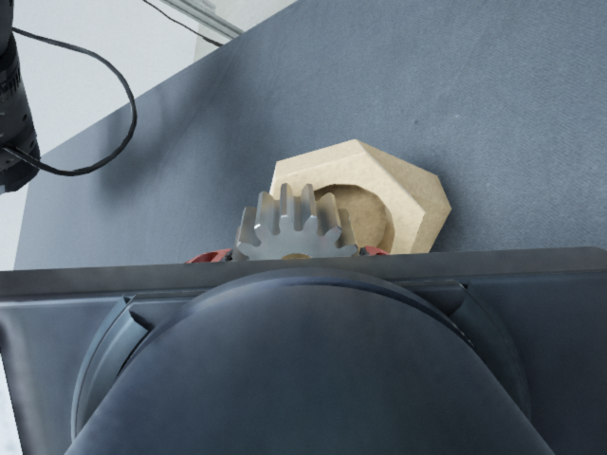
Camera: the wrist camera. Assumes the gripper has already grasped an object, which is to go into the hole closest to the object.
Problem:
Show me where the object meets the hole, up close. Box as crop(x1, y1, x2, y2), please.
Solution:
crop(150, 70, 500, 420)
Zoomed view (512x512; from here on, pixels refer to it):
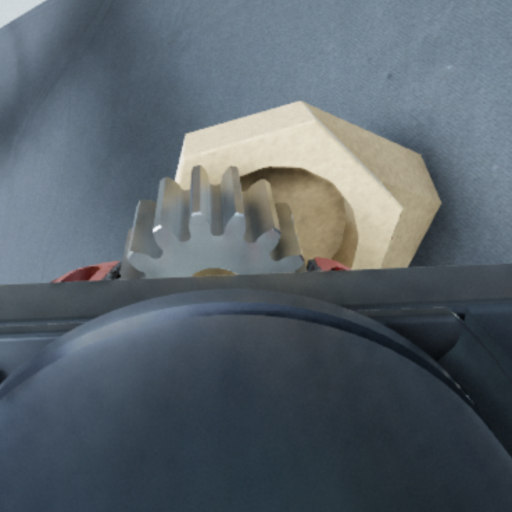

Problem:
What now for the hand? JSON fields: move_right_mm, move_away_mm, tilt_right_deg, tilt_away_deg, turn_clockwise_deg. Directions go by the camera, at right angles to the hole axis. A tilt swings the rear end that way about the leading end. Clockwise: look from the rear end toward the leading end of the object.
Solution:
{"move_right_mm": 16.6, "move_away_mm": 7.2, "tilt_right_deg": 1, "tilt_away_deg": -7, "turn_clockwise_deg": 0}
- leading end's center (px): [212, 241]
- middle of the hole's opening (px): [277, 244]
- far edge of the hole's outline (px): [288, 313]
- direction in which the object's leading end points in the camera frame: [-0.03, -0.48, 0.88]
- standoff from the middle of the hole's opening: 7.9 mm
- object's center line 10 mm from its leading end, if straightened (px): [213, 257]
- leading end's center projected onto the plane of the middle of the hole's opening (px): [212, 229]
